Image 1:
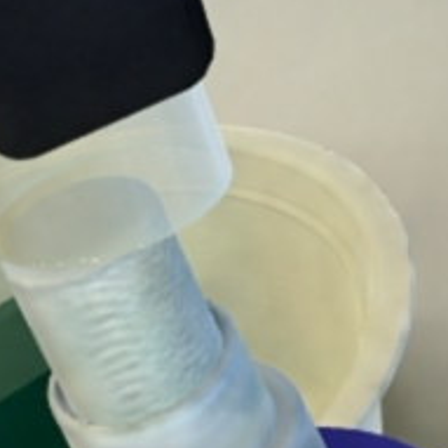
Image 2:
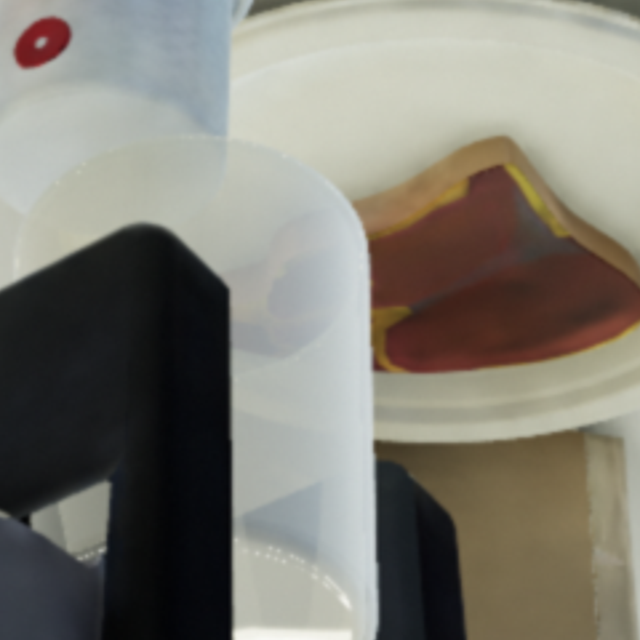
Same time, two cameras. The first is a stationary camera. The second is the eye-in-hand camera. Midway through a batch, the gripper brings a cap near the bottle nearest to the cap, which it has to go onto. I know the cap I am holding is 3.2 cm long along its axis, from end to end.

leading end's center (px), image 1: (107, 203)
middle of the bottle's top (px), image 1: (76, 226)
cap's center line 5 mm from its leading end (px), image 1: (93, 157)
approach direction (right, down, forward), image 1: [0.41, 0.79, 0.46]
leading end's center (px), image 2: (190, 265)
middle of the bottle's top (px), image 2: (101, 168)
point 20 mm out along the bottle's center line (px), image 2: (77, 416)
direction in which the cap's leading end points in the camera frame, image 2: [0.00, -0.68, 0.74]
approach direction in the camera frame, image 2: [0.06, -0.79, 0.61]
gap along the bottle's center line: 0.0049 m
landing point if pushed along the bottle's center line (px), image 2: (194, 209)
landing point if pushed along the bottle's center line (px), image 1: (126, 242)
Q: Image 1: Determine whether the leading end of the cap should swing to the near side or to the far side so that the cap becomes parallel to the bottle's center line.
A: far side
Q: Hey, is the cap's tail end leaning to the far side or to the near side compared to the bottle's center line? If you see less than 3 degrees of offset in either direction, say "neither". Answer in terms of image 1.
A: far side
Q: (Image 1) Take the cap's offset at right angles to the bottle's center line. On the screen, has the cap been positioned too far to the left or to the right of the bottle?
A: It has been positioned too far to the right.
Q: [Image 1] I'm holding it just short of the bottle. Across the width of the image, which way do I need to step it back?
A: To the left.
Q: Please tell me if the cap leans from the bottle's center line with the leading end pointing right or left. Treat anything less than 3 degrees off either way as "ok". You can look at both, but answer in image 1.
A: left
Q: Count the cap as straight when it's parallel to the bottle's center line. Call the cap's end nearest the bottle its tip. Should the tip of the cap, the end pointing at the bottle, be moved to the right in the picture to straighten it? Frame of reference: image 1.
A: Yes
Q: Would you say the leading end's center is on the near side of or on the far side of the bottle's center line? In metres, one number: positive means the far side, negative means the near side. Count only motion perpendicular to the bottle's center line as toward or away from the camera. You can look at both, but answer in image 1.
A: -0.0068
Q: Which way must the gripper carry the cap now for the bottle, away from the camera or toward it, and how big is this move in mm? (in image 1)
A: Away from the camera, 6.8 mm.
